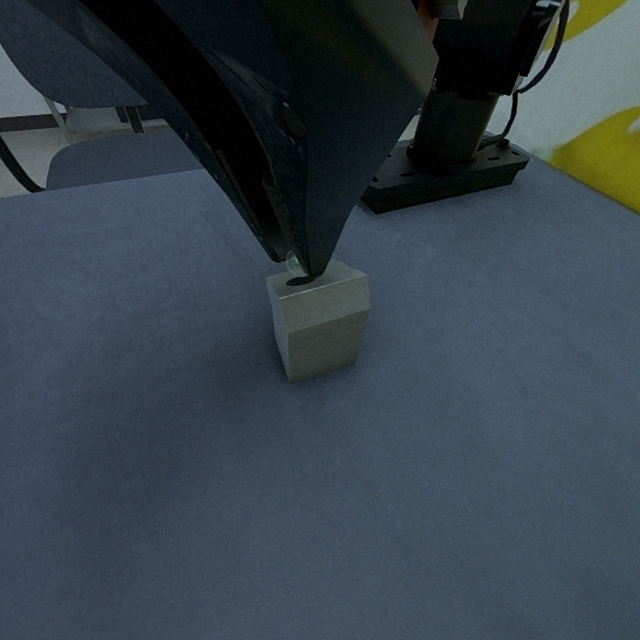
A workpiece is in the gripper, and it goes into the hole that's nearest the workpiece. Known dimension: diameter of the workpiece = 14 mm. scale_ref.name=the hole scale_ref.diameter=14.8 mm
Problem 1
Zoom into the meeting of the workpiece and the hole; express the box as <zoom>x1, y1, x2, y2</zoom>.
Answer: <zoom>260, 240, 360, 340</zoom>
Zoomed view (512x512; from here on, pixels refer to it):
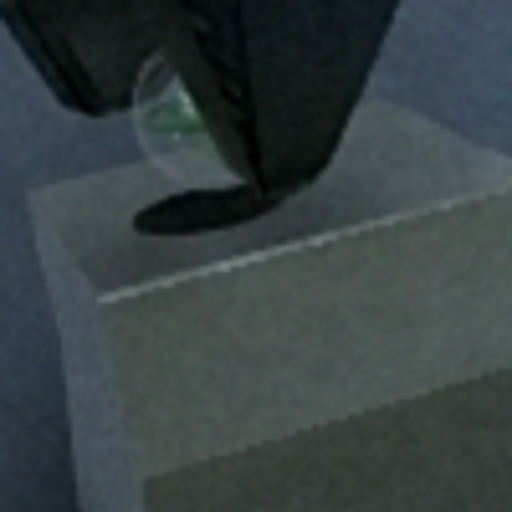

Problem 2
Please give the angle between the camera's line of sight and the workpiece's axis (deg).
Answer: 73 degrees

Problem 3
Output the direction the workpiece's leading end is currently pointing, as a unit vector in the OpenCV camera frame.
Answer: [0.16, 0.88, 0.44]

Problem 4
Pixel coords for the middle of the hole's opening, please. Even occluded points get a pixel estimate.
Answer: (209, 207)

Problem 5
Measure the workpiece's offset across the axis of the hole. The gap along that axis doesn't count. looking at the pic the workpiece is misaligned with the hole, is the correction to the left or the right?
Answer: to the left

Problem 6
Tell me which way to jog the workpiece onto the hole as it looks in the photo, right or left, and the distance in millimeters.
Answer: Left, 2 millimeters

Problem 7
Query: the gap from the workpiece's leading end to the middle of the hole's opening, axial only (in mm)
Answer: 3 mm

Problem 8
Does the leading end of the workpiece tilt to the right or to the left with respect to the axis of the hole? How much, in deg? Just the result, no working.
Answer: 0 degrees

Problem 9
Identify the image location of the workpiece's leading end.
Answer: (226, 184)

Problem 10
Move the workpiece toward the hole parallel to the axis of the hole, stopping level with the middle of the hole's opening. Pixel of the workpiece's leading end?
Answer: (231, 211)

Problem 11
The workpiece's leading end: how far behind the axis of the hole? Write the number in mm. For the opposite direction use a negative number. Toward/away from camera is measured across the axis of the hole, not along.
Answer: -3

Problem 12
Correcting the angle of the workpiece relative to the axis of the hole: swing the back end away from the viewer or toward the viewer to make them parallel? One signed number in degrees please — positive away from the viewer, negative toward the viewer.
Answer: 2
